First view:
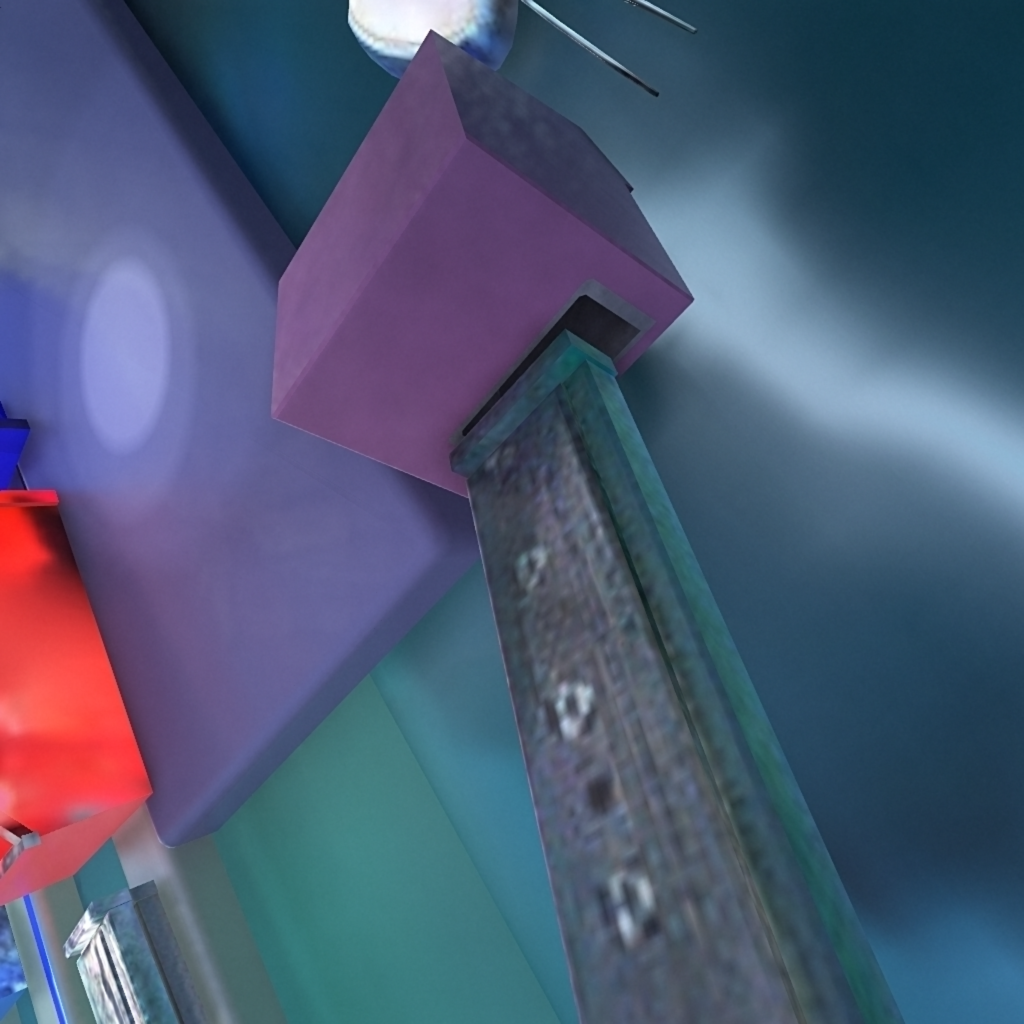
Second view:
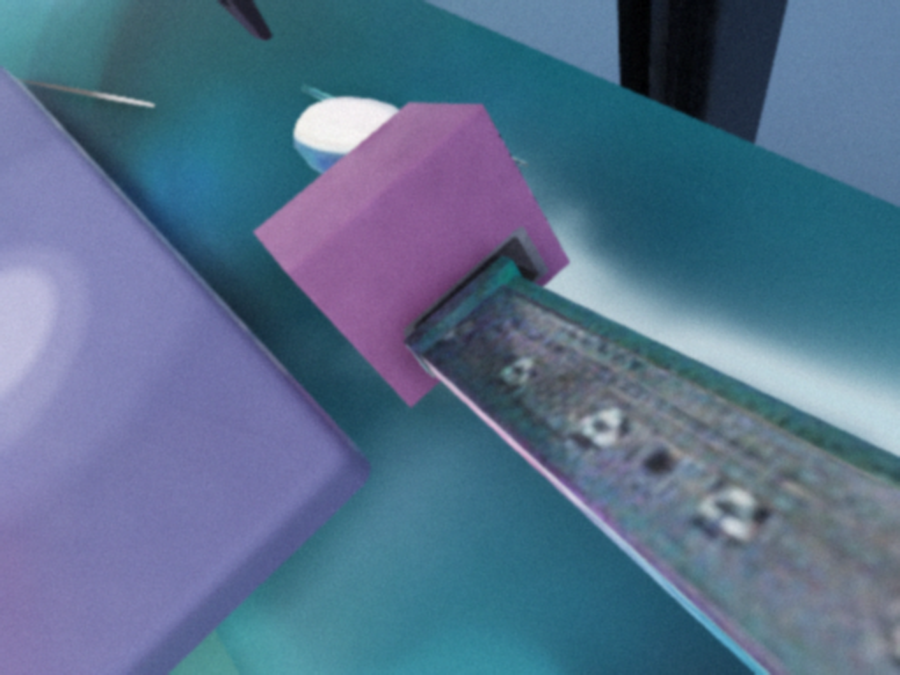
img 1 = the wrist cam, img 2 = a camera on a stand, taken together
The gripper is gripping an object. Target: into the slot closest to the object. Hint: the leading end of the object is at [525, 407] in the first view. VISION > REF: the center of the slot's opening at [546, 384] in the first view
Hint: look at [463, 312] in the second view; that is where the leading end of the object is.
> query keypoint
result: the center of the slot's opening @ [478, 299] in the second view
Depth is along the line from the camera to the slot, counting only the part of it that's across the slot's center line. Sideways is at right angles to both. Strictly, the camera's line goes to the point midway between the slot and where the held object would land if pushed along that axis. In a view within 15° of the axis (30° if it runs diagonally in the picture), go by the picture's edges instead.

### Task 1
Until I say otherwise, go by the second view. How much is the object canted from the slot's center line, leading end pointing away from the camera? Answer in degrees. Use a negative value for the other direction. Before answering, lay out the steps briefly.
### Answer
If it were straight, the object would be seen about 33° from end-on
It's seen about 34° from end-on
Its rear end leans 34 - 33 = 1° farther from the camera, so its leading end points closer to the camera
Answer: -1

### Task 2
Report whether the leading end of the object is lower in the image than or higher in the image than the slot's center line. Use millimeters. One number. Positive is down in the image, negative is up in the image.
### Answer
5.8

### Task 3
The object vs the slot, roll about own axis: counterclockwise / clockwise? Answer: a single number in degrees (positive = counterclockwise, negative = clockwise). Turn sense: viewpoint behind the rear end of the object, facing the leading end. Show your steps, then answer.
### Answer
Across its leading end, its midline runs from [414, 355] to [511, 271]
Matched to the slot, that would run from [415, 356] to [511, 269]
So it's rolled about 2° clockwise
Answer: -2

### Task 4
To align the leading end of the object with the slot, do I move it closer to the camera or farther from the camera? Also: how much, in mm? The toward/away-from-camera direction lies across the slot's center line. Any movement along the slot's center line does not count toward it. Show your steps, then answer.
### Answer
The second view: leading end at [463, 312], slot at [478, 299]
The first view: leading end at [525, 407], slot at [546, 384]
Let g be the gap along the axis, d the offset away from the second view's camera, and s the offset downward in the second view
s ≈ 5.8 mm
In the second view it looks -1.8 mm out along the axis: 0.56 g + 0.83 d - 0.02 s = -1.8
In the first view it looks -5.9 mm across the axis (right is positive): 0.81 d - 0.59 s = -5.9
Solving: g = 1.5 mm, d = -3.1 mm
Answer: Farther, 3.1 mm
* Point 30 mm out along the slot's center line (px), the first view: [578, 481]
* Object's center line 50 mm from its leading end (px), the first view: [582, 589]
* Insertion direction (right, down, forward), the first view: [-0.17, -0.73, 0.67]
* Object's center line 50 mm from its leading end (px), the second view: [564, 380]
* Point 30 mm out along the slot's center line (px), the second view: [532, 332]
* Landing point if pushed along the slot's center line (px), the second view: [461, 310]
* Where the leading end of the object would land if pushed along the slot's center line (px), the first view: [524, 402]

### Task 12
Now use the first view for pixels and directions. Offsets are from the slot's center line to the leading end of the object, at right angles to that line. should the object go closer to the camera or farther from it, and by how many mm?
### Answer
closer to the camera, 3.0 mm
